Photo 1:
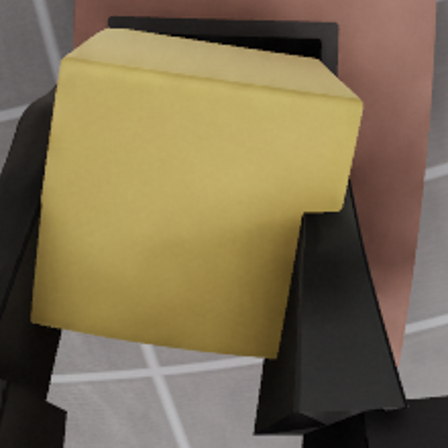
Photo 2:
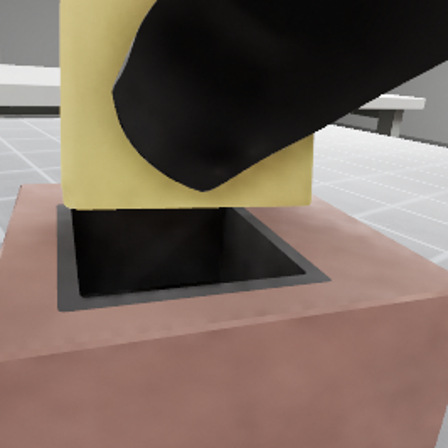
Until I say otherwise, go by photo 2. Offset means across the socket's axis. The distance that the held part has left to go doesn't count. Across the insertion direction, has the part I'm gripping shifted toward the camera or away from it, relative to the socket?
It has shifted toward the camera.
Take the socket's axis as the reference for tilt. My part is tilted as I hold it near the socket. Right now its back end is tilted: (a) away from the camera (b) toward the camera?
a
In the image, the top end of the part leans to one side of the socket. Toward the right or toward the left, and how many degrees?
Toward the left, 3°
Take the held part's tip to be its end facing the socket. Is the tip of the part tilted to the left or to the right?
The tip is tilted to the right.
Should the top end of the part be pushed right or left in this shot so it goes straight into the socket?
Right.
